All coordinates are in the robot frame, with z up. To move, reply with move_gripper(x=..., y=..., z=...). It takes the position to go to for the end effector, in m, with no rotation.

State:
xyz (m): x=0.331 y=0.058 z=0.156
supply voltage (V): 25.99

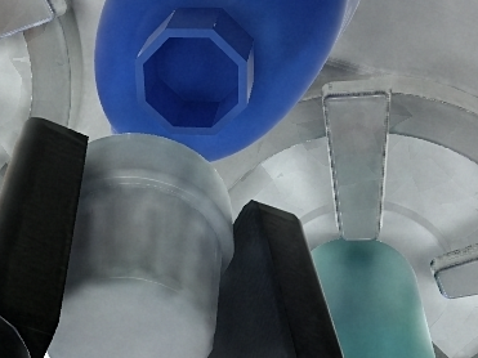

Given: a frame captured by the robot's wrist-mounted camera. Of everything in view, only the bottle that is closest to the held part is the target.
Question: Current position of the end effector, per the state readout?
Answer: x=0.331 y=0.058 z=0.156
